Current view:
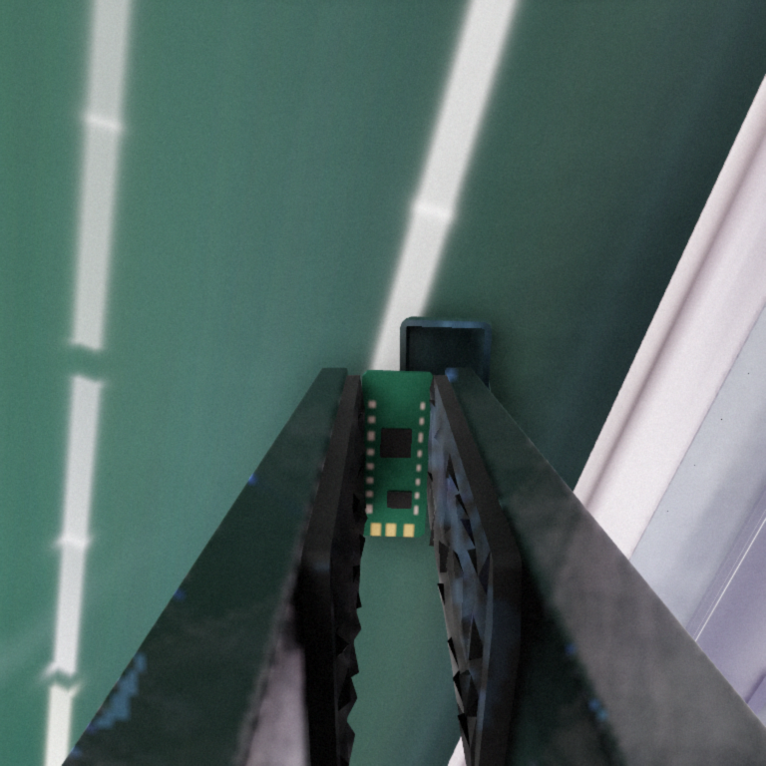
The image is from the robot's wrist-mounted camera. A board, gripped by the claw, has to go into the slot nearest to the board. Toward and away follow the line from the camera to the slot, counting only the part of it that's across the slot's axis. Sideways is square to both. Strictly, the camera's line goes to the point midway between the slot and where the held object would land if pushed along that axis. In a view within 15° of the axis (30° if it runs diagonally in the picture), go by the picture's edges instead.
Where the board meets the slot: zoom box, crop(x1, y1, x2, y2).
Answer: crop(190, 200, 570, 580)
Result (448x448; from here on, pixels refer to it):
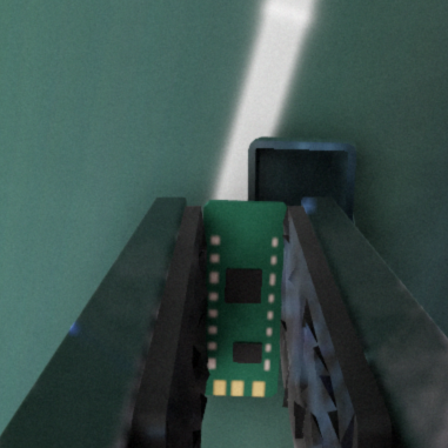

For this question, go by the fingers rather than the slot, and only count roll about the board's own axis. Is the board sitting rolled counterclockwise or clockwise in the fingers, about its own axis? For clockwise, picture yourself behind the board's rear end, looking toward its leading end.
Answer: clockwise

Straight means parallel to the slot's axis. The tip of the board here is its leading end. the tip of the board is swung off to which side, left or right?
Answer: left

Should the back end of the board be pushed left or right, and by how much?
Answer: Left, 13°

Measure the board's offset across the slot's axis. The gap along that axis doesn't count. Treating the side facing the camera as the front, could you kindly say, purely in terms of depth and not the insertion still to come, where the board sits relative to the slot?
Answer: Behind it

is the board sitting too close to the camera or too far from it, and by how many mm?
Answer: too far from the camera, 6.1 mm

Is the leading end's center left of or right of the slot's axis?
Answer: left

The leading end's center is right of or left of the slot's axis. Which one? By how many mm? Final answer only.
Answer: 4.6 mm left
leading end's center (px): (242, 300)
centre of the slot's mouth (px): (298, 253)
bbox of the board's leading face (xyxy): [199, 198, 289, 392]
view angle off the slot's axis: 20°
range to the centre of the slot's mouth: 8.6 cm
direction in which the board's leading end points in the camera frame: [0.00, -0.30, 0.95]
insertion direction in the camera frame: [0.23, -0.27, 0.94]
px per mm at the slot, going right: 6.9
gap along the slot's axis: 9.3 mm
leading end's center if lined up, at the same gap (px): (290, 276)
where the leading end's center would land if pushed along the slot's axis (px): (254, 276)
